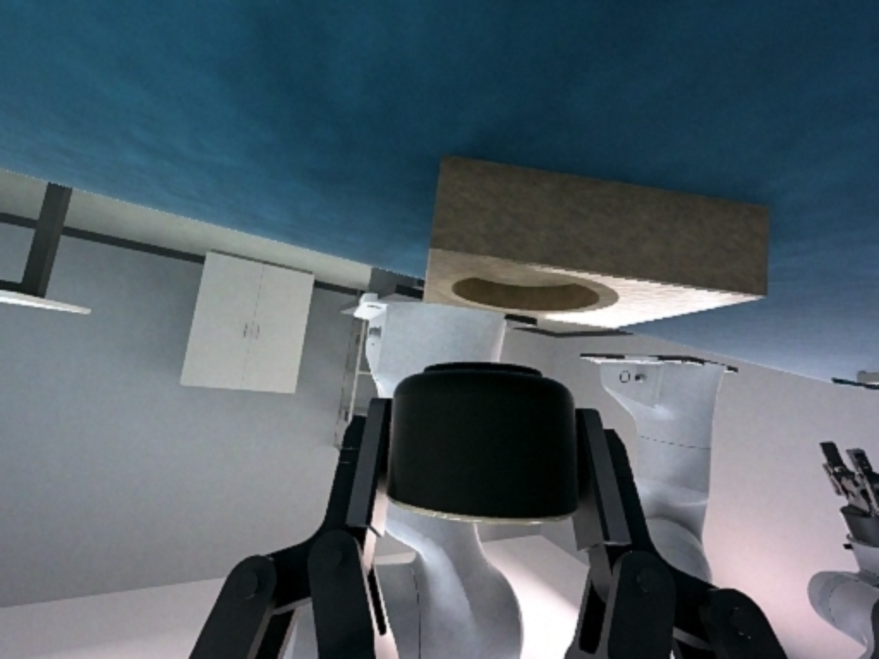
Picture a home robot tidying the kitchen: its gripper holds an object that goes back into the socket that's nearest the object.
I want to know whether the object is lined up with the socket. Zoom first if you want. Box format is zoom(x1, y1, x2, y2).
zoom(260, 0, 800, 540)
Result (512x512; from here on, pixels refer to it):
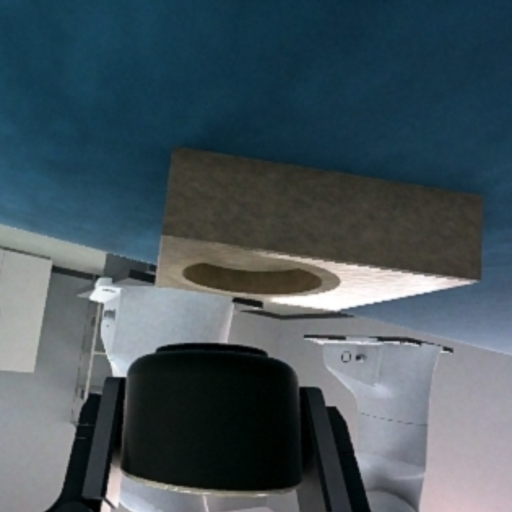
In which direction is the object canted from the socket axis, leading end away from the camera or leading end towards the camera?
away
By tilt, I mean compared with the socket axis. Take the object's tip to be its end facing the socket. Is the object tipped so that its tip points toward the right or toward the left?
Its tip points toward the left.
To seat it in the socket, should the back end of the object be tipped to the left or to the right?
left
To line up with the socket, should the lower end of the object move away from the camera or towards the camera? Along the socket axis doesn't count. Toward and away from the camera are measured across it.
away
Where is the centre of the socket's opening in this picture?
(248, 280)
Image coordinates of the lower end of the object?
(210, 352)
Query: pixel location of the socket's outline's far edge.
(245, 293)
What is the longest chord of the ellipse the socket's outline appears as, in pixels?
141
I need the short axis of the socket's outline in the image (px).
32
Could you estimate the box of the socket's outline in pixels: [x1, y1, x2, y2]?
[181, 260, 322, 294]
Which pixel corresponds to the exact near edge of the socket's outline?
(254, 261)
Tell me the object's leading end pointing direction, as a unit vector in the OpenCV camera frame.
[0.05, -0.96, 0.27]
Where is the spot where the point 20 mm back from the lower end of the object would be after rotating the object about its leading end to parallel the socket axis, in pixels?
(204, 409)
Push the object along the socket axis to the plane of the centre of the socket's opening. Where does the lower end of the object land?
(220, 259)
